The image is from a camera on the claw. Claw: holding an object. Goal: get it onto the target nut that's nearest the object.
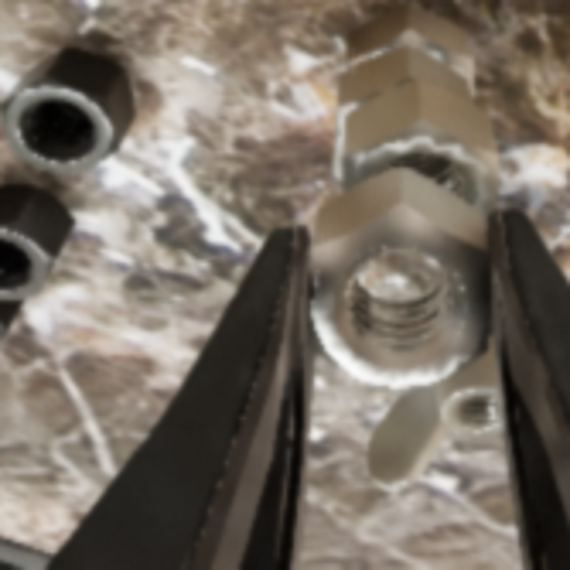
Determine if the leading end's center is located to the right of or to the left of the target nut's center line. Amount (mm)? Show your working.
Leading end at (398,249), target nut at (420,197)
Gap along the axis ≈ 5.7 mm
Pushed straight on, it lands at (396,219)
Its miss has a component of 25.0 px left
Scale that way ≈ 6.54 px/mm
Offset = 25.0 / 6.54 = 3.8 mm
Answer: Left, 3.8 mm
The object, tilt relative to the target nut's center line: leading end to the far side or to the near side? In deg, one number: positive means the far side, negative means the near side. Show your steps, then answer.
If it were straight, the object would be seen about 47° from end-on
It's seen about 33° from end-on
Its back end leans 47 - 33 = 14° to the near side, so its leading end points to the far side
Answer: 14
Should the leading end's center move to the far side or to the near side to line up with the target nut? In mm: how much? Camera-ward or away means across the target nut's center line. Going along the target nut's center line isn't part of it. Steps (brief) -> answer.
Leading end at (398,249), target nut at (420,197)
Gap along the axis ≈ 5.7 mm
Pushed straight on, it lands at (396,219)
Its miss has a component of 20.7 px to the far side
Scale that way ≈ 5.07 px/mm
Offset = 20.7 / 5.07 = 4.1 mm
Answer: Near side, 4.1 mm
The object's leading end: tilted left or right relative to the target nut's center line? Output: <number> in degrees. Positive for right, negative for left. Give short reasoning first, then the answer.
Leading end at (398,249)
10 mm back along its center line: (399,295)
If it were straight, that would be at (400,311)
The difference has a component of 0.3 px left
At about 7.57 px/mm, that's 0.3 / 7.57 = 0.0 mm
Its back end leans asin(0.0 / 10) = 0° that way
Answer: 0
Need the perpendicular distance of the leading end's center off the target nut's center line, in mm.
5.6 mm
